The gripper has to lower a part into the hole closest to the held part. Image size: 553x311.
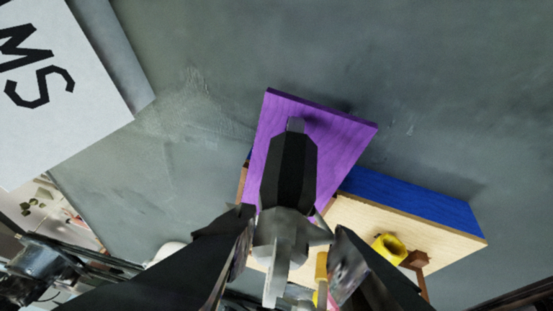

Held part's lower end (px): (296, 120)
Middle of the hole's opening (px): (294, 126)
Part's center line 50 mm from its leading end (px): (287, 187)
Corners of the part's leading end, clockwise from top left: (290, 114), (303, 117), (301, 126), (288, 124)
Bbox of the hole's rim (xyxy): [284, 116, 306, 136]
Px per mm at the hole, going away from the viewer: 1.2
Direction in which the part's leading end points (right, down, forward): [0.14, -0.75, 0.65]
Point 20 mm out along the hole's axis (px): (289, 145)
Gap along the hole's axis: 3.9 mm
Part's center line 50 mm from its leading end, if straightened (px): (279, 177)
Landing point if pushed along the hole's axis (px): (297, 117)
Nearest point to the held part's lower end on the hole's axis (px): (293, 130)

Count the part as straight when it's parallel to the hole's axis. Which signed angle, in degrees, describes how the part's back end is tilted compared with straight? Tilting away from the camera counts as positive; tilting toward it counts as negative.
+6.1°

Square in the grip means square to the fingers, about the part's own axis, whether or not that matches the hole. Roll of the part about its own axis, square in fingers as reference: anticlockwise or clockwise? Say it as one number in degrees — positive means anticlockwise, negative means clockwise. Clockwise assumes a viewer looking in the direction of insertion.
+7.0

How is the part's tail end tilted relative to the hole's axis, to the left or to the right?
Right

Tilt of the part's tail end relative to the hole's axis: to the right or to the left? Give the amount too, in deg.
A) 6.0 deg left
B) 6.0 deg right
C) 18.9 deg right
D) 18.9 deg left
B

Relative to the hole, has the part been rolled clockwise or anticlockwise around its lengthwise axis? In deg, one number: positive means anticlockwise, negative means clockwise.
+6.1

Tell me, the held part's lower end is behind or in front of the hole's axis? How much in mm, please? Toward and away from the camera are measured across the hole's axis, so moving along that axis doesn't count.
In front, 7.4 mm

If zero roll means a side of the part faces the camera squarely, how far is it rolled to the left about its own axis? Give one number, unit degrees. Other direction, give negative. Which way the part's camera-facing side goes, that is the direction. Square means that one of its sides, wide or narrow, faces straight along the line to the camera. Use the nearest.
-4.4
